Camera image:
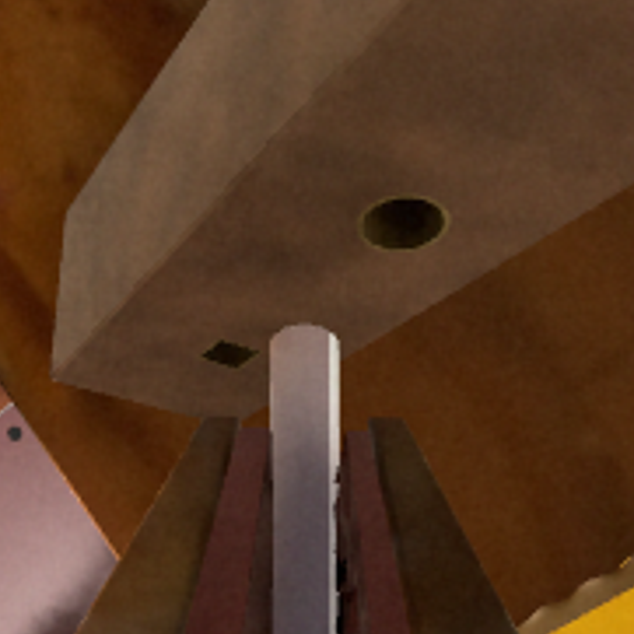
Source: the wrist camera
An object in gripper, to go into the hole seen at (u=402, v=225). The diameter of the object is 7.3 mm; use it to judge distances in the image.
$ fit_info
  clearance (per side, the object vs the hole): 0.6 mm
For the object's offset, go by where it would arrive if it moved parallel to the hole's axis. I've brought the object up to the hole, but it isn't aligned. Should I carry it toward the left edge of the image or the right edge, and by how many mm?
The right edge, 10 mm
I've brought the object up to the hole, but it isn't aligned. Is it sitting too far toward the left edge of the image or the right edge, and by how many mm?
The left edge, 10 mm
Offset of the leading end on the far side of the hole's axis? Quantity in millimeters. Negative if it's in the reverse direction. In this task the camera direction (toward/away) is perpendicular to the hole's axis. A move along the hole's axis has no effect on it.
8
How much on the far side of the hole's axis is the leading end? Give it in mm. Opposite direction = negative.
8
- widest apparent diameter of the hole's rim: 83 px
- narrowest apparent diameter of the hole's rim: 51 px
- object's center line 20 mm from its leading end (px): (303, 516)
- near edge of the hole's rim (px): (405, 197)
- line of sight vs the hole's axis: 54.4 degrees
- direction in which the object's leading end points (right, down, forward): [0.01, -0.96, 0.27]
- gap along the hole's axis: 8 mm
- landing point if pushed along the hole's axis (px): (304, 271)
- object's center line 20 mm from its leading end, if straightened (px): (303, 516)
